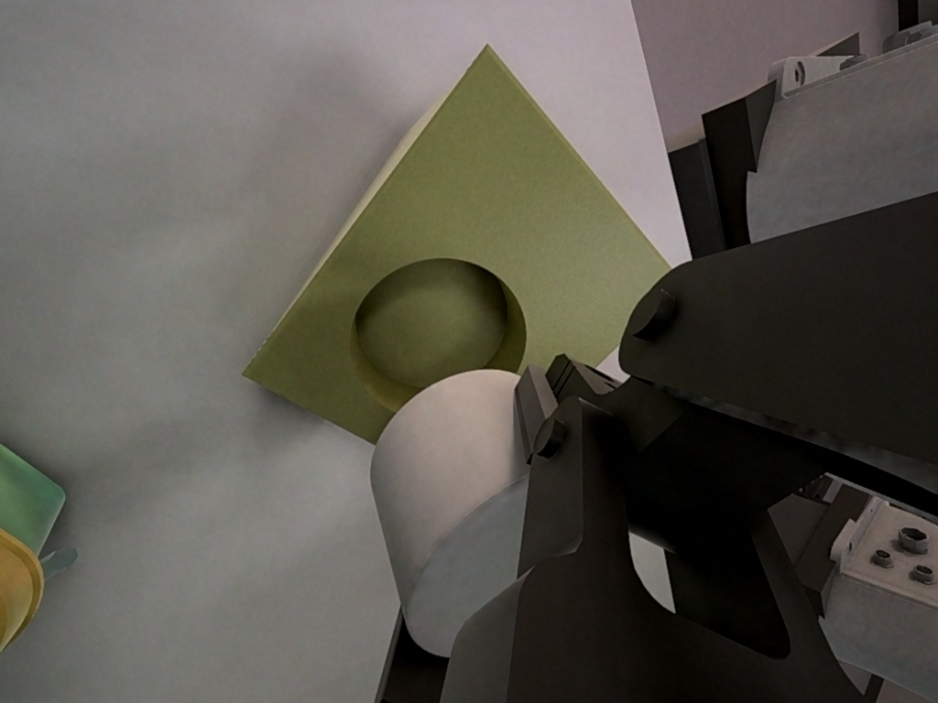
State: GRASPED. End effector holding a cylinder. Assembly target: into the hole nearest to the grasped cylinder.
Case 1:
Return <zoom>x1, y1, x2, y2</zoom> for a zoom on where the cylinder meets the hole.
<zoom>230, 90, 770, 630</zoom>
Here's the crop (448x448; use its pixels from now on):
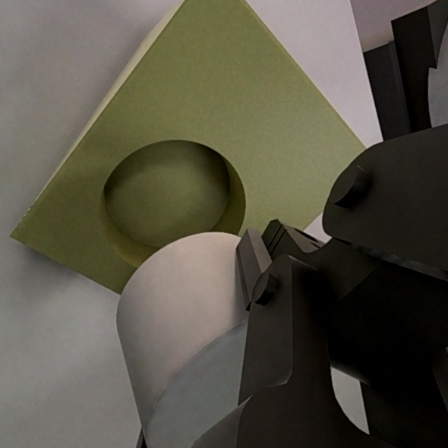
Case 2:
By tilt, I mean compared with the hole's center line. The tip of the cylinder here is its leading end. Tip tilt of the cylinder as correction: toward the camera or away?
As correction, the tip should be tilted 4.2° away from the camera.
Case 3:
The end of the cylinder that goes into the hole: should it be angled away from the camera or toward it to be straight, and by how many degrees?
Away from the camera, 4.2°
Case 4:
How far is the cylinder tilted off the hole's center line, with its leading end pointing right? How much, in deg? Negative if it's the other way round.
-11.6
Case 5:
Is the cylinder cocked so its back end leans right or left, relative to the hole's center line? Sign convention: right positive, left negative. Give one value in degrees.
+11.6
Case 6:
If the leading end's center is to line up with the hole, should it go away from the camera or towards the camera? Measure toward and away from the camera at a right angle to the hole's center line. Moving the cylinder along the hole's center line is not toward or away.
Towards
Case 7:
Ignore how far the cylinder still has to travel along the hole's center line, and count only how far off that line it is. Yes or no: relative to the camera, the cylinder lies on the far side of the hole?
Yes
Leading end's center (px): (195, 300)
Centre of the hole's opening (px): (175, 213)
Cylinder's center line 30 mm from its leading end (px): (239, 373)
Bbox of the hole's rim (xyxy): [99, 139, 245, 274]
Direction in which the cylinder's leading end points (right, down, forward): [-0.39, -0.42, 0.82]
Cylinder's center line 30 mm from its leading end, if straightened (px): (216, 377)
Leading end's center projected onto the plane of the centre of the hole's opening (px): (185, 263)
